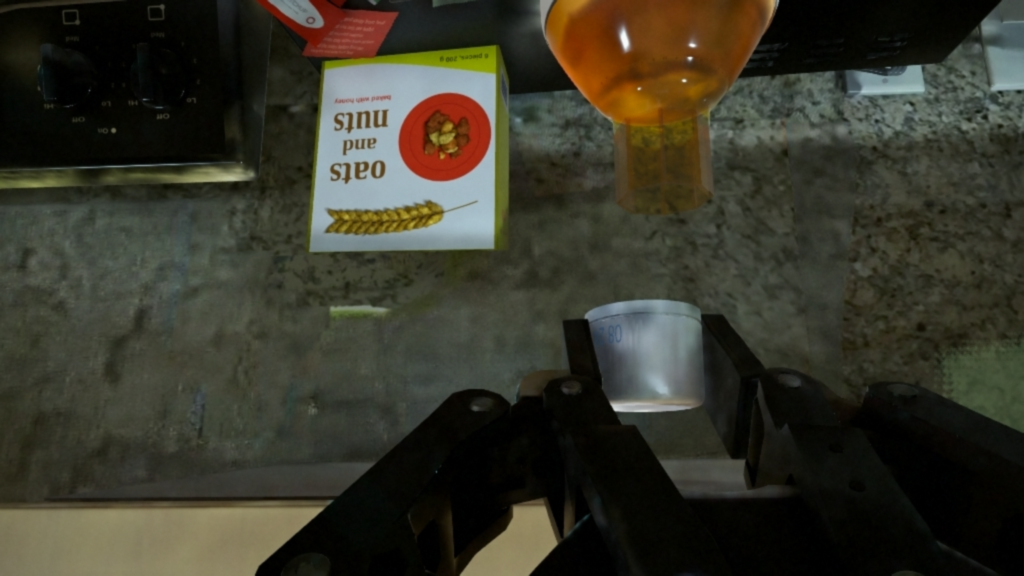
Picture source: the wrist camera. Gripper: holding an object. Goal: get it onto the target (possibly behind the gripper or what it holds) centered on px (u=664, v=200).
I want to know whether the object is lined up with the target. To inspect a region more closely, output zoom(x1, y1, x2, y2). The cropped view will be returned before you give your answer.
zoom(490, 100, 850, 460)
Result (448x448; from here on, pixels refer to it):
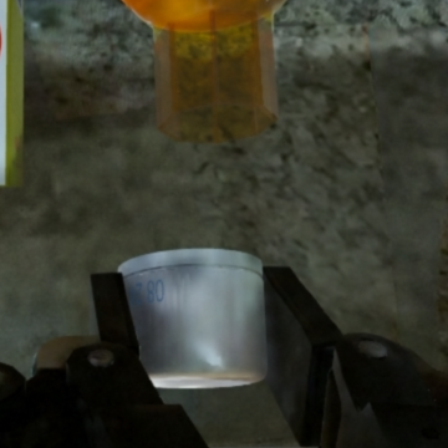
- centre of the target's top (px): [216, 125]
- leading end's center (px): [188, 268]
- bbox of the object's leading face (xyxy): [117, 248, 261, 284]
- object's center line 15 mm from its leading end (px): [192, 336]
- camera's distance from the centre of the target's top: 17.1 cm
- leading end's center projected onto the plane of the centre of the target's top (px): [180, 137]
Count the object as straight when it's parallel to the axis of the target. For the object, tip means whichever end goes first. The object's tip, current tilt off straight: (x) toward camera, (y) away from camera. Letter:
y
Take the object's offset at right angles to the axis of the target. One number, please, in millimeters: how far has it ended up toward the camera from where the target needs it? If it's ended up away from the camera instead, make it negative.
-6 mm
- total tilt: 5 degrees
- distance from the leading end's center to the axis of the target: 10 mm
